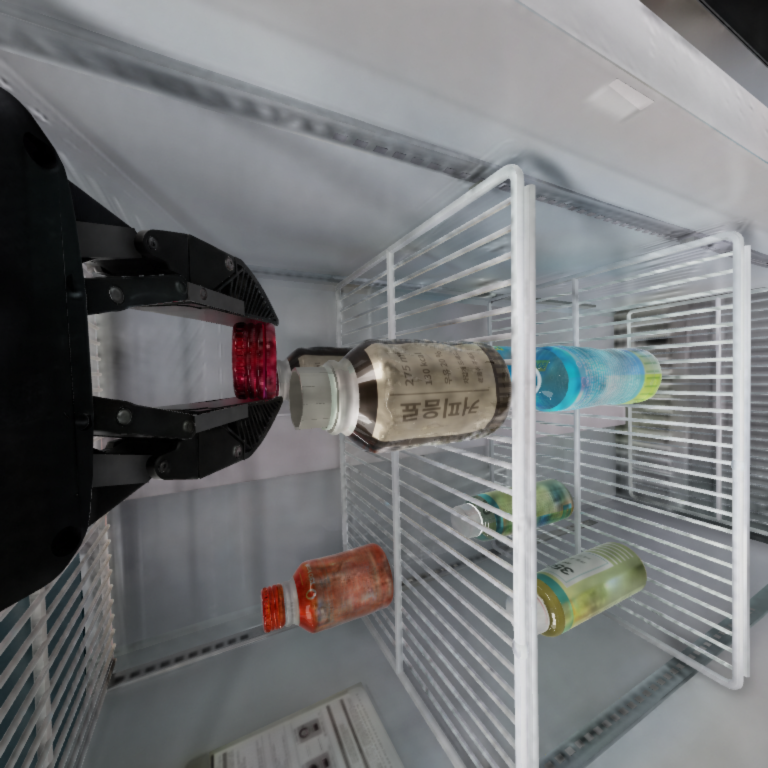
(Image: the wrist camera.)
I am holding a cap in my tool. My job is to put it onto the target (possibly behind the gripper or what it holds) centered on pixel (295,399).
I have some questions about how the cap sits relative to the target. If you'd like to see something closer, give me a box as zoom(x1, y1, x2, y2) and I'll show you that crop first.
zoom(150, 240, 410, 500)
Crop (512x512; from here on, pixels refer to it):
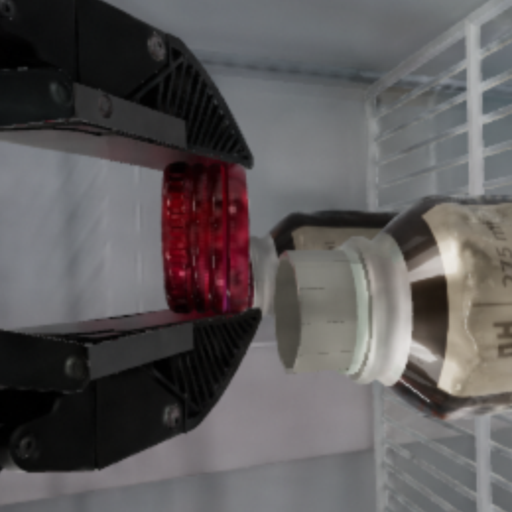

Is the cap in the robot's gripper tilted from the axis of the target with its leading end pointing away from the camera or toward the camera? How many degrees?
Toward, 6.1°

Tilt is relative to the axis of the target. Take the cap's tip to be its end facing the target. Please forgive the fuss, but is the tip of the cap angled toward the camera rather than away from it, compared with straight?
Yes

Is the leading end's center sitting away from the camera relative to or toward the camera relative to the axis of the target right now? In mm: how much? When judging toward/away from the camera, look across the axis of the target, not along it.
Can't tell exactly from this view: somewhere between 2.0 mm toward and 8.0 mm away. A closer look or another angle would help.

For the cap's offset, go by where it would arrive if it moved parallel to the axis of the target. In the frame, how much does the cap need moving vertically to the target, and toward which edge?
19.7 mm, toward the bottom edge

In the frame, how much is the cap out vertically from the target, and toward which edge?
19.7 mm, toward the top edge

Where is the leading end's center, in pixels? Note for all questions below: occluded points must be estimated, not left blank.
(246, 238)

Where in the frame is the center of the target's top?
(286, 313)

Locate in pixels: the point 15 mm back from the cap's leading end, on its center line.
(184, 238)

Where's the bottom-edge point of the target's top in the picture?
(288, 375)

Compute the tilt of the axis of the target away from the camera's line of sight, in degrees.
77.6°

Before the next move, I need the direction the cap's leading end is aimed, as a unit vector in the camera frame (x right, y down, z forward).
[0.94, -0.02, 0.35]

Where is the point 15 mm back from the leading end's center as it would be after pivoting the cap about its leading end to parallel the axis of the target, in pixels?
(184, 239)
